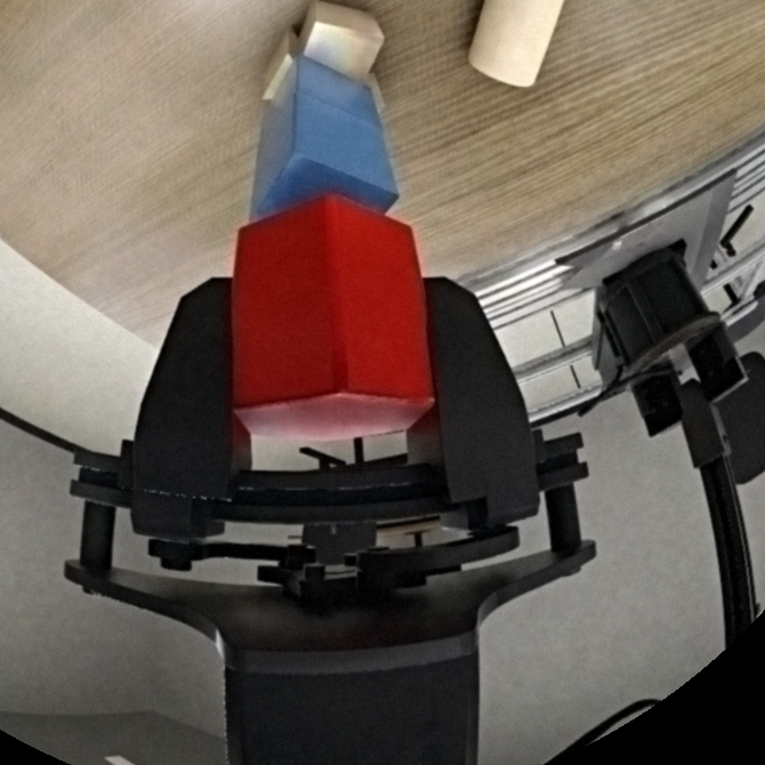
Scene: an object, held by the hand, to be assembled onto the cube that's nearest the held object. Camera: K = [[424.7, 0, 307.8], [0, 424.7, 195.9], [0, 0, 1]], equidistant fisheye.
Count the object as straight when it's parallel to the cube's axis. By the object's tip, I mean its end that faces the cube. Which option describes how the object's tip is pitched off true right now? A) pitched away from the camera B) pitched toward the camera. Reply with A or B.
B
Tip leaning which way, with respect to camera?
Toward the camera.
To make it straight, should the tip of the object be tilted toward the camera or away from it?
The tip should be tilted 7° away from the camera.
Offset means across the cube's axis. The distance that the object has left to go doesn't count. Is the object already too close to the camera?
No
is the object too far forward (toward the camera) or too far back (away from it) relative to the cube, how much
too far back, 1.9 mm
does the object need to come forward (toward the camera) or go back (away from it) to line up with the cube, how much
forward, 1.9 mm
